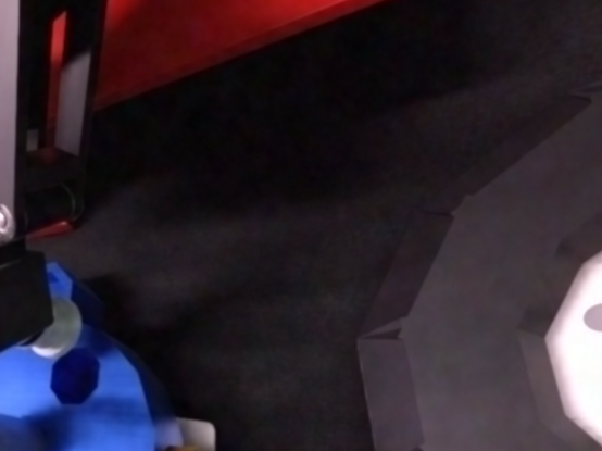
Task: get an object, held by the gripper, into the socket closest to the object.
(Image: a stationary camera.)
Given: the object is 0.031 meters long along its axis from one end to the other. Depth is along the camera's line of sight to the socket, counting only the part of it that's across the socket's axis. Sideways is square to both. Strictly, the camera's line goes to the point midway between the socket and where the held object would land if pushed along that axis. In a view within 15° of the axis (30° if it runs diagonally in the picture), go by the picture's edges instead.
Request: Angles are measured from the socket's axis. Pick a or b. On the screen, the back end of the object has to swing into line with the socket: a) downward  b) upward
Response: b
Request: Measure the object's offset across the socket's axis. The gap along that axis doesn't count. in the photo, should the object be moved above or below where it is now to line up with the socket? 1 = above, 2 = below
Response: 2
